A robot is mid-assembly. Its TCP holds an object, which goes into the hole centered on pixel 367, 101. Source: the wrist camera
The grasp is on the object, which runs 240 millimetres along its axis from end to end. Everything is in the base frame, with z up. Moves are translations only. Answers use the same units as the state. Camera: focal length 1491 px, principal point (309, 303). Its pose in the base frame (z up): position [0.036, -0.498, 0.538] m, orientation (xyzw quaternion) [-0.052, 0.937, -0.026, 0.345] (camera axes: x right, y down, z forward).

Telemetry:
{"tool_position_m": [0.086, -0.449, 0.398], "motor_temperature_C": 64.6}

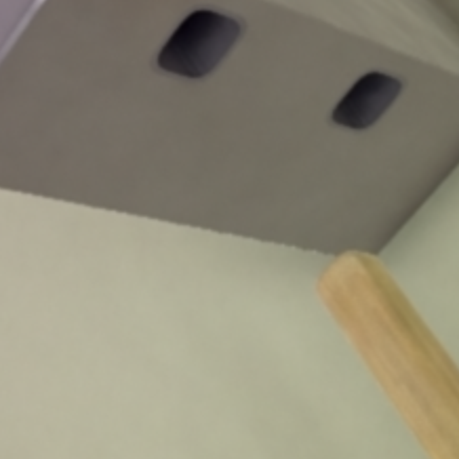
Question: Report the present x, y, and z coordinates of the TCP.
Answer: [0.086, -0.449, 0.398]
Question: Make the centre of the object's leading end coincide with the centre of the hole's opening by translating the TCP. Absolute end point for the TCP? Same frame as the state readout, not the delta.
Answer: [0.102, -0.473, 0.378]
